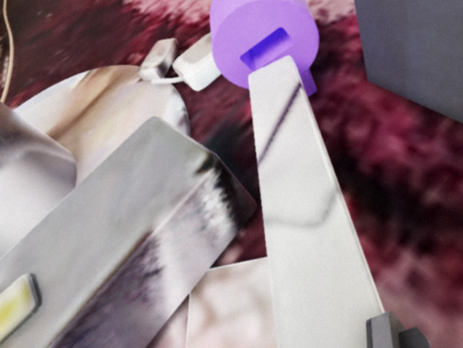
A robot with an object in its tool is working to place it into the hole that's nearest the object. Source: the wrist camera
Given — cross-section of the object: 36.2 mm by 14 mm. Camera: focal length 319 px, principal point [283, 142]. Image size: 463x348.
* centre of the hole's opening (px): [266, 50]
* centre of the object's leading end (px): [272, 71]
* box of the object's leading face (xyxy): [248, 54, 295, 86]
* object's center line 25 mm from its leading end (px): [276, 88]
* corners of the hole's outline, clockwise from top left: [238, 57], [281, 25], [295, 43], [254, 72]
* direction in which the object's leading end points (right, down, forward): [-0.14, -0.64, 0.75]
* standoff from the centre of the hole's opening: 19.5 mm
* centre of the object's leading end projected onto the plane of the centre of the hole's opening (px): [268, 55]
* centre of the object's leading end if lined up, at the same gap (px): [270, 66]
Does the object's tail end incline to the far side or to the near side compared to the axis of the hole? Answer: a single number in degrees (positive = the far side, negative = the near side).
-12
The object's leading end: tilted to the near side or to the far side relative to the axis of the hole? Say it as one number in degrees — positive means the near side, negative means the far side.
-12
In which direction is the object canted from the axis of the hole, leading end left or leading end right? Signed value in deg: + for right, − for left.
0
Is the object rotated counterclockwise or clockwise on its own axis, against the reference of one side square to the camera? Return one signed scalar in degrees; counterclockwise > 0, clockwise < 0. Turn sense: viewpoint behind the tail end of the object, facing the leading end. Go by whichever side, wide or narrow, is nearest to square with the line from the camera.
14
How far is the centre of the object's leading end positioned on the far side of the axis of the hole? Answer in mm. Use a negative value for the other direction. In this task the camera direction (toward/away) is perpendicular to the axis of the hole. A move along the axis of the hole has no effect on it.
4.6
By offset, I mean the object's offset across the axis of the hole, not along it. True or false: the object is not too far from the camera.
False
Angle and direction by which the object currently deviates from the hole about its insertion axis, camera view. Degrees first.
12° clockwise
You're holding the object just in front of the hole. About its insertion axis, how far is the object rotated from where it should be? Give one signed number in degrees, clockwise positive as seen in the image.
+12°
